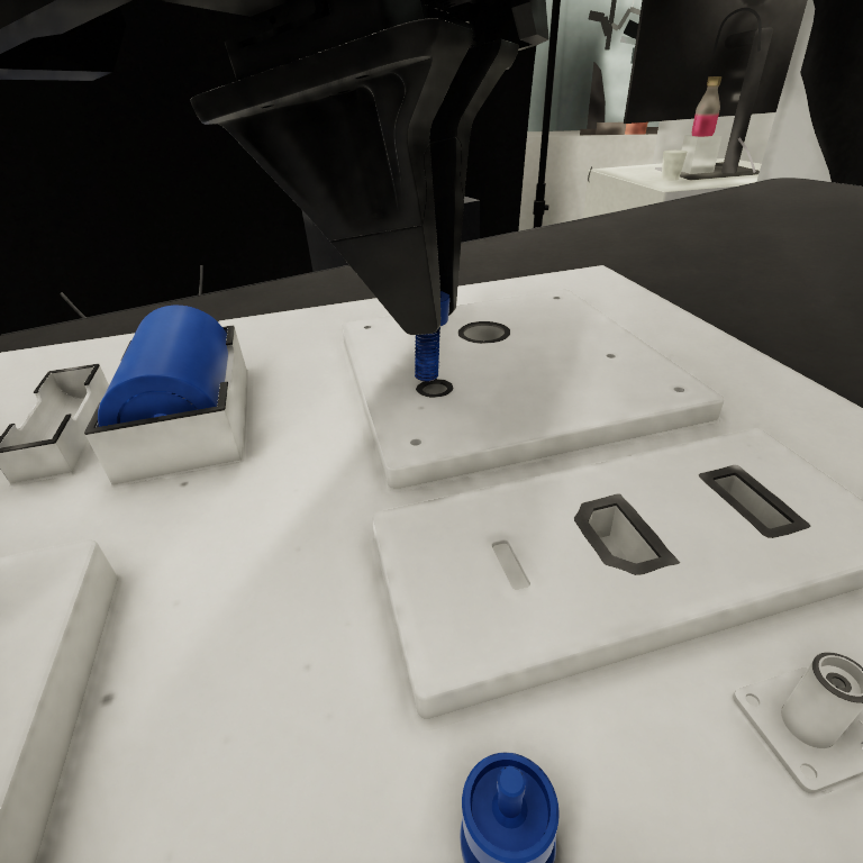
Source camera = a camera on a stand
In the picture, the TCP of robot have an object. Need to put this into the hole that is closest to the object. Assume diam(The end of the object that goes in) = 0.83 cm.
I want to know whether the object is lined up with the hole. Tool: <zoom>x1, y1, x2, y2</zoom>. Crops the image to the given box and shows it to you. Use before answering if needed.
<zoom>370, 290, 490, 410</zoom>
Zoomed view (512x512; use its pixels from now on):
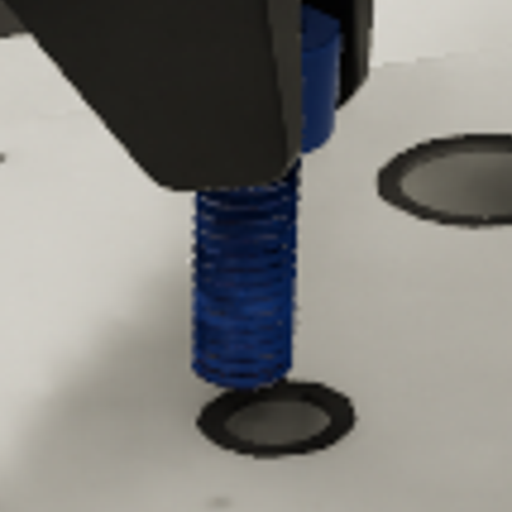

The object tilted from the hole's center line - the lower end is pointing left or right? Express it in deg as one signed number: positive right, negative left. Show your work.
Lower end at [242, 368]
10 mm back along its center line: [246, 256]
If it were straight, that would be at [235, 256]
The difference has a component of 11.1 px right
At about 12.73 px/mm, that's 11.1 / 12.73 = 0.9 mm
Its tail end leans asin(0.9 / 10) = 5° that way, so its lower end points left
Answer: -5

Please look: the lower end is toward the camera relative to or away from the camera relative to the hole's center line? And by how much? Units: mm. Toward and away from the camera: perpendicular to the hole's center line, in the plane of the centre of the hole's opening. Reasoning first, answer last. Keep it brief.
Lower end at [242, 368], hole at [277, 417]
Gap along the axis ≈ 4.6 mm
Pushed straight in, it lands at [245, 417]
Its miss has a component of 1.5 px away from the camera
Scale that way ≈ 6.13 px/mm
Offset = 1.5 / 6.13 = 0.2 mm
Answer: Away, 0.2 mm
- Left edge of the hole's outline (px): [223, 420]
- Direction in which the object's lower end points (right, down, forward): [-0.04, 0.83, 0.56]
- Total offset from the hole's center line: 2.6 mm
